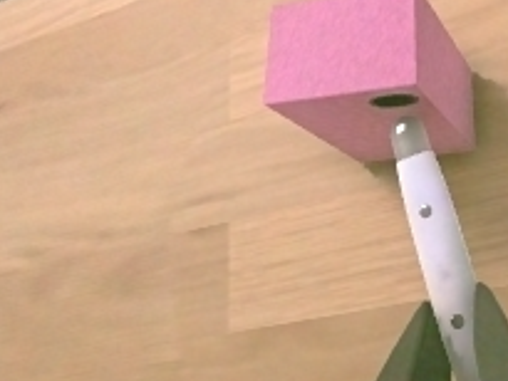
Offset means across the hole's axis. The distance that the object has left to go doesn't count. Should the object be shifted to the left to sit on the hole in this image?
Yes

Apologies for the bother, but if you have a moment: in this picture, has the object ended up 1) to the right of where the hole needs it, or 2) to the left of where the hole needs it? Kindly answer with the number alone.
1

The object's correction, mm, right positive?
-3.0 mm

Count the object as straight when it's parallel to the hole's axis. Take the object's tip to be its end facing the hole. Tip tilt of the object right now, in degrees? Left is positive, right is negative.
+15°
